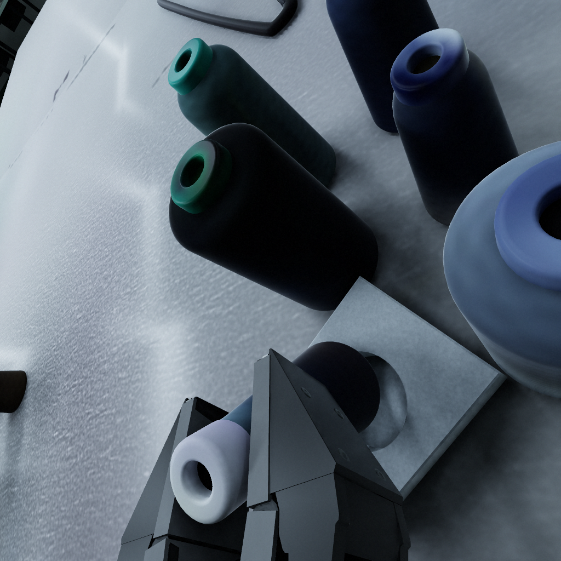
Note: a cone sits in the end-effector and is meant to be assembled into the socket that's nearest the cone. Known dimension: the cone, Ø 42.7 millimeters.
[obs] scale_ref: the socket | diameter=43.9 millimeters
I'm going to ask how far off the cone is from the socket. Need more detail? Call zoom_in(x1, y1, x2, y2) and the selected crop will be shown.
zoom_in(110, 230, 440, 560)
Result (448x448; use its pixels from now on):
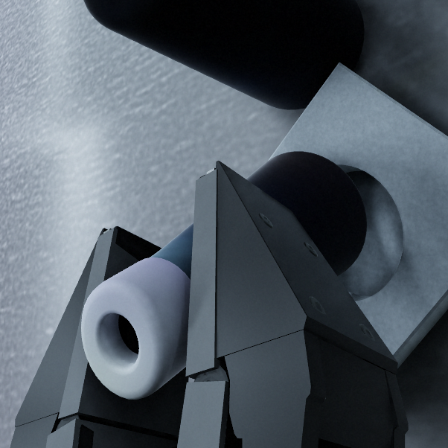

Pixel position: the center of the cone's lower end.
[305, 213]

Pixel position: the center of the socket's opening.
[337, 229]

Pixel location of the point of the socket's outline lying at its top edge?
[337, 164]

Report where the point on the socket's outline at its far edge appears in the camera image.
[281, 225]

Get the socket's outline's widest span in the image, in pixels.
139 px

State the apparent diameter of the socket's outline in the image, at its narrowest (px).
120 px

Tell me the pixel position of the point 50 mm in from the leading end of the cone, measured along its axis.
[233, 262]

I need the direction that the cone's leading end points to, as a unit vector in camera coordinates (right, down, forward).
[0.50, 0.03, 0.87]

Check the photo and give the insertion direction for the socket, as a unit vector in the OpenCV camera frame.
[0.60, 0.28, 0.75]

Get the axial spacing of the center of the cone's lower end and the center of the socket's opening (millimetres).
7 mm

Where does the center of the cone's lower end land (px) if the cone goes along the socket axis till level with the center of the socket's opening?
[314, 213]

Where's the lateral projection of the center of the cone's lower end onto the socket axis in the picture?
[328, 229]

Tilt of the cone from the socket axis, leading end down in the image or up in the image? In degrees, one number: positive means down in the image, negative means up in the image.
-15.6

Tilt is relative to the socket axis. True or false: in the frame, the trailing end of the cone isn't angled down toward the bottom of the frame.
False

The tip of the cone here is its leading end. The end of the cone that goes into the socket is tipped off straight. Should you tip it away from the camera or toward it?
toward

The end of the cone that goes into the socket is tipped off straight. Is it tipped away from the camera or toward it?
away

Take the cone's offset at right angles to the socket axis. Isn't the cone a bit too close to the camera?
No

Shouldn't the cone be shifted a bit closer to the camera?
Yes

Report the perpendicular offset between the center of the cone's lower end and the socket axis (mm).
10 mm
